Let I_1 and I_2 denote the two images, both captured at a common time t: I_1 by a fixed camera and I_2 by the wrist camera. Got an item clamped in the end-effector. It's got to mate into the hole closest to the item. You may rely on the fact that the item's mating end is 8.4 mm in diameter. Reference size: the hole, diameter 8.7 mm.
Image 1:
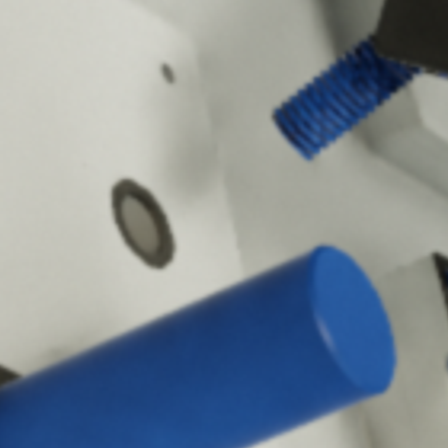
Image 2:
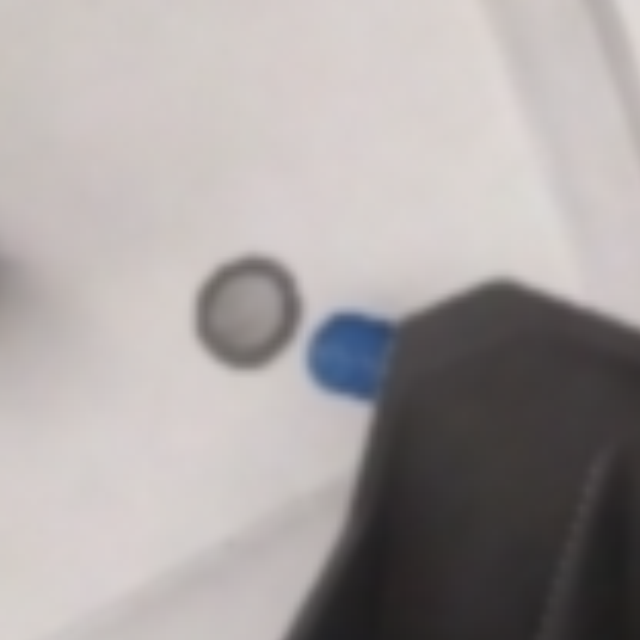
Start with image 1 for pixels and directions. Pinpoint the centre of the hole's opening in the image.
[143, 223]

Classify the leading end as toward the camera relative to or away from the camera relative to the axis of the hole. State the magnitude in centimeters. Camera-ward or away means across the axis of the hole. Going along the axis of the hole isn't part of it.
Away, 0.05 cm

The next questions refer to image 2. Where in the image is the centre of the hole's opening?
[248, 312]

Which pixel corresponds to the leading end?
[338, 351]

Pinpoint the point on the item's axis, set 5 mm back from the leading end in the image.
[369, 359]

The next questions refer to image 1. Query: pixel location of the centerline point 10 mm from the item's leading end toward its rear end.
[351, 87]

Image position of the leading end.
[291, 135]

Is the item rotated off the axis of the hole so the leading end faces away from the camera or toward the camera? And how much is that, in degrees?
Toward, 11°

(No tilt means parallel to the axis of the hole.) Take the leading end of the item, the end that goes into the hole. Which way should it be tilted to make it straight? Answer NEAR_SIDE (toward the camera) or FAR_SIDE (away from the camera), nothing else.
FAR_SIDE

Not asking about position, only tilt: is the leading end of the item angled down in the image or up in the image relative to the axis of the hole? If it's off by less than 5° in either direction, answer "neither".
Down

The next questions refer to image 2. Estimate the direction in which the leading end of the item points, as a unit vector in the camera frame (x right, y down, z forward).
[-0.69, -0.20, 0.70]

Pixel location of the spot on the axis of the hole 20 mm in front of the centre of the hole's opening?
[308, 359]

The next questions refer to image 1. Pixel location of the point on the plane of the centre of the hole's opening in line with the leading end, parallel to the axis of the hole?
[136, 206]

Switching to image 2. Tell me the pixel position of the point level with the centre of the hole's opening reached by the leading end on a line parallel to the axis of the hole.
[264, 296]

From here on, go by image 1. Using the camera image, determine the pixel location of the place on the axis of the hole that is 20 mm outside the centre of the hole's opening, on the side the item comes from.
[273, 164]

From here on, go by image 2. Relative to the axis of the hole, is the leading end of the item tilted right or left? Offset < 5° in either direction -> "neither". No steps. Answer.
Left

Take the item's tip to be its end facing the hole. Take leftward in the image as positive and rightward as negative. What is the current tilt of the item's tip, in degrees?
17°
